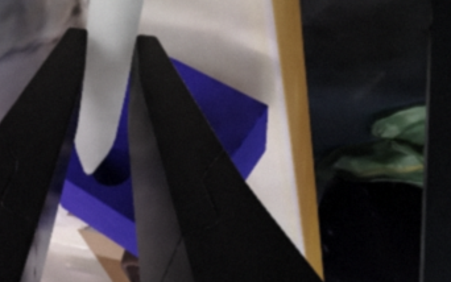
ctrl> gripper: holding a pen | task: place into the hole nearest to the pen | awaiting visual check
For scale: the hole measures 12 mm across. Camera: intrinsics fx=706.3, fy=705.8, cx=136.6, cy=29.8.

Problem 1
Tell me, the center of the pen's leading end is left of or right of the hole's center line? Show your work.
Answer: Leading end at [88, 174], hole at [112, 166]
Gap along the axis ≈ 8.3 mm
Pushed straight in, it lands at [92, 189]
Its miss has a component of 24.9 px left
Scale that way ≈ 3.59 px/mm
Offset = 24.9 / 3.59 = 6.9 mm
=> Left
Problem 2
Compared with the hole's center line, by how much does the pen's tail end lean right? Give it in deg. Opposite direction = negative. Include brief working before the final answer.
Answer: Leading end at [88, 174]
50 mm back along its center line: [105, 67]
If it were straight, that would be at [50, 62]
The difference has a component of 51.0 px right
At about 4.69 px/mm, that's 51.0 / 4.69 = 10.9 mm
Its tail end leans asin(10.9 / 50) = 13° that way, so its leading end points left
=> 13
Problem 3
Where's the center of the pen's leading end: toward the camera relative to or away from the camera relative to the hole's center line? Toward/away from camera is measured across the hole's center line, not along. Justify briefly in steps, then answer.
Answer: Leading end at [88, 174], hole at [112, 166]
Gap along the axis ≈ 8.3 mm
Pushed straight in, it lands at [92, 189]
Its miss has a component of 15.1 px toward the camera
Scale that way ≈ 3.16 px/mm
Offset = 15.1 / 3.16 = 4.8 mm
=> Toward
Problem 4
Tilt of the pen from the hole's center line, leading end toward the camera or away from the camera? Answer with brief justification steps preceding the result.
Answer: Leading end at [88, 174]
50 mm back along its center line: [105, 67]
If it were straight, that would be at [50, 62]
The difference has a component of 16.7 px toward the camera
At about 3.65 px/mm, that's 16.7 / 3.65 = 4.6 mm
Its tail end leans asin(4.6 / 50) = 5° that way, so its leading end points away from the camera
=> Away
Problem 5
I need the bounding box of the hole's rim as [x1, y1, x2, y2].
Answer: [91, 148, 133, 186]
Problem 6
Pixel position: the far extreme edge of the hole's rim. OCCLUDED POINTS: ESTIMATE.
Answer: [106, 149]
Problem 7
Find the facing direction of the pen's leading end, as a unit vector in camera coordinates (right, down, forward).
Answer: [-0.13, 0.62, 0.78]
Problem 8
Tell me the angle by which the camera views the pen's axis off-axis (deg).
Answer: 27 degrees
